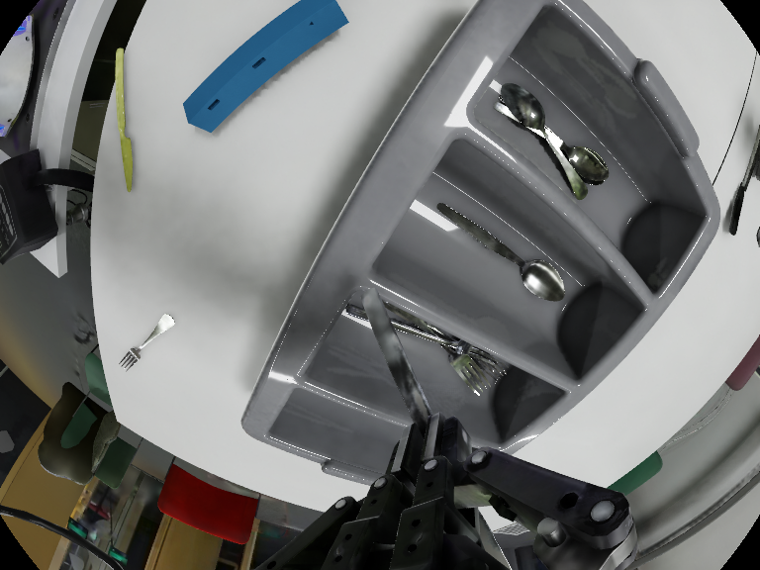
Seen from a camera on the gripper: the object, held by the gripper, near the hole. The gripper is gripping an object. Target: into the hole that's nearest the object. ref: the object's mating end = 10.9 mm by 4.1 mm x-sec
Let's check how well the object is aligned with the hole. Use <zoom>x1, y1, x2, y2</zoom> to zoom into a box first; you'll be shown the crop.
<zoom>80, 0, 450, 370</zoom>
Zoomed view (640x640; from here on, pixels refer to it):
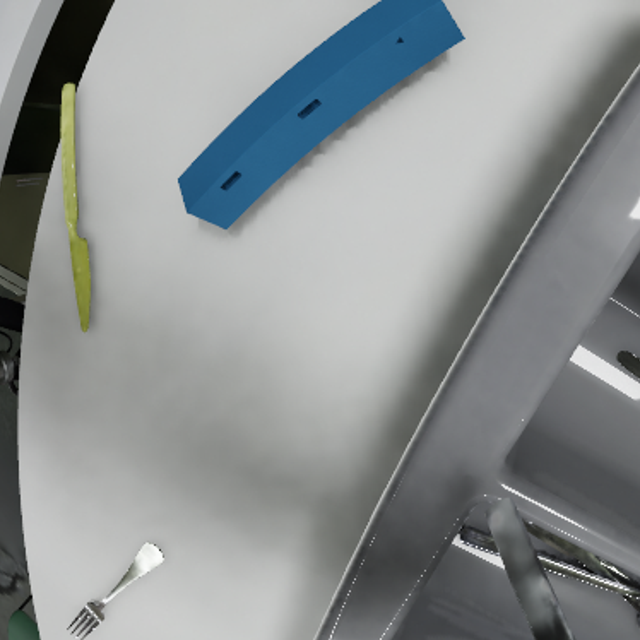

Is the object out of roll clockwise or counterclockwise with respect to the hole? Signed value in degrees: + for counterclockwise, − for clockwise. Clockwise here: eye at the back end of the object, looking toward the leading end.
0

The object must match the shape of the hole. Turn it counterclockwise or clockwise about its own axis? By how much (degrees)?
0°

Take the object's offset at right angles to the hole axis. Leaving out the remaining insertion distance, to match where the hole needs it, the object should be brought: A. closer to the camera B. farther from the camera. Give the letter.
A

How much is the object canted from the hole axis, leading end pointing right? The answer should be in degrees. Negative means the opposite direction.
4

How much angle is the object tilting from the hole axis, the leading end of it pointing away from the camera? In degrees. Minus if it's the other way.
20

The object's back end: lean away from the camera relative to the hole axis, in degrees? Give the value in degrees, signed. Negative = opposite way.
-20

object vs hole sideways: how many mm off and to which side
9.8 mm, left
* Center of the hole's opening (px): (309, 109)
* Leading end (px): (497, 504)
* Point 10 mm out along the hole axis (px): (315, 120)
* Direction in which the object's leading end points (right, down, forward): [-0.39, -0.83, 0.41]
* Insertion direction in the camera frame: [-0.49, -0.87, 0.07]
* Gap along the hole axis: 196.9 mm
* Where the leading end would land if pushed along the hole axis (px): (293, 125)
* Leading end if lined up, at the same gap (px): (524, 488)
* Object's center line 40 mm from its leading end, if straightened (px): (557, 611)
